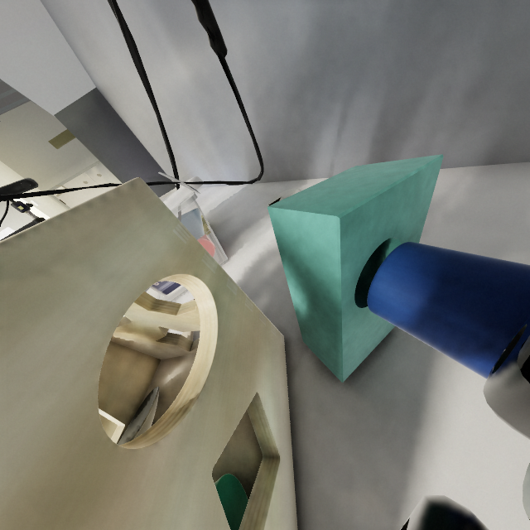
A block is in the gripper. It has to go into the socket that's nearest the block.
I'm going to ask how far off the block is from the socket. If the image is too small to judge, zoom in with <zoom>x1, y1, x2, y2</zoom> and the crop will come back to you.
<zoom>230, 180, 520, 470</zoom>
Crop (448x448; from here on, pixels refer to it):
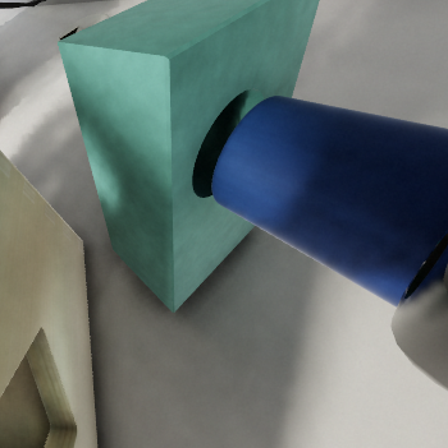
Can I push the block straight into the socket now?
Yes. It's lined up and straight, so push it straight in.
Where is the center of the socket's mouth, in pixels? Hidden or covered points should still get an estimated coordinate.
[230, 146]
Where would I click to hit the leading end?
[247, 152]
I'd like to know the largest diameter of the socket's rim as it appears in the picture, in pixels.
122 px
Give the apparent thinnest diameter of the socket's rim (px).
46 px
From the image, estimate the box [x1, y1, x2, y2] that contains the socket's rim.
[192, 88, 264, 197]
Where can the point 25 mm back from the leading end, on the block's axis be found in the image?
[413, 215]
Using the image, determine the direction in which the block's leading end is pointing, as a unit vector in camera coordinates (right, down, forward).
[-0.48, -0.36, 0.80]
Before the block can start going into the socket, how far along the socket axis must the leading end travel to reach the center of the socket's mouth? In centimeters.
0.39 cm
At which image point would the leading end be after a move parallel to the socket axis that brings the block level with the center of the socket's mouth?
[230, 146]
